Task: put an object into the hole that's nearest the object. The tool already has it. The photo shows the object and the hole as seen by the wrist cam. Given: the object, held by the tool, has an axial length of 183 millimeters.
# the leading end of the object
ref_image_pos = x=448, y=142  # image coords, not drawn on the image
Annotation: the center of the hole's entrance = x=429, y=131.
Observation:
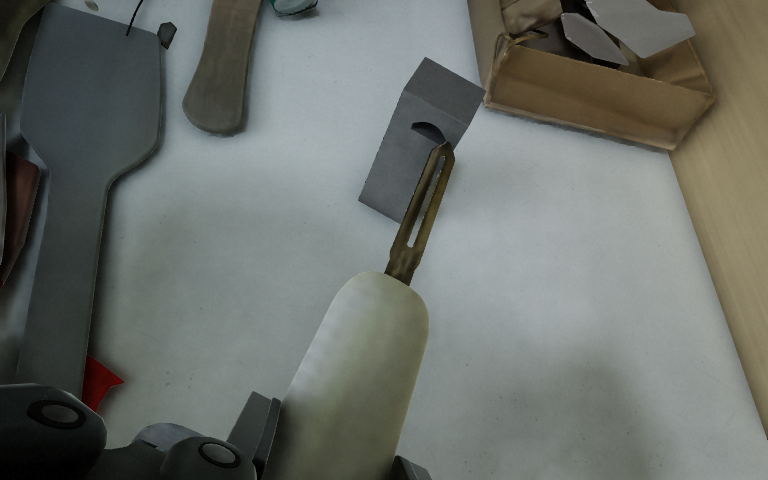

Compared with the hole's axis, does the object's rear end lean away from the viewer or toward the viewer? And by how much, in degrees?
Toward, 4°
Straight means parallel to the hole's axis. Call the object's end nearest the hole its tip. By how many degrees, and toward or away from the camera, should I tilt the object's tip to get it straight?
4 degrees, toward the camera.
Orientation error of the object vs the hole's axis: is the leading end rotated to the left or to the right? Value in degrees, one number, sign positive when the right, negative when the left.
-4
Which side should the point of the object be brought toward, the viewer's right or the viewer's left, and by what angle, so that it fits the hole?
The viewer's right, 4°
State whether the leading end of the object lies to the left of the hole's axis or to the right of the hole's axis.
Right
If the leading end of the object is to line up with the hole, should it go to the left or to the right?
Left
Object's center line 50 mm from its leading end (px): x=410, y=239
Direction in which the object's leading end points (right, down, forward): [0.33, -0.74, 0.59]
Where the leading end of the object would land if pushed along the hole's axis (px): x=449, y=140
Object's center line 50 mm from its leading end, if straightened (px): x=397, y=240
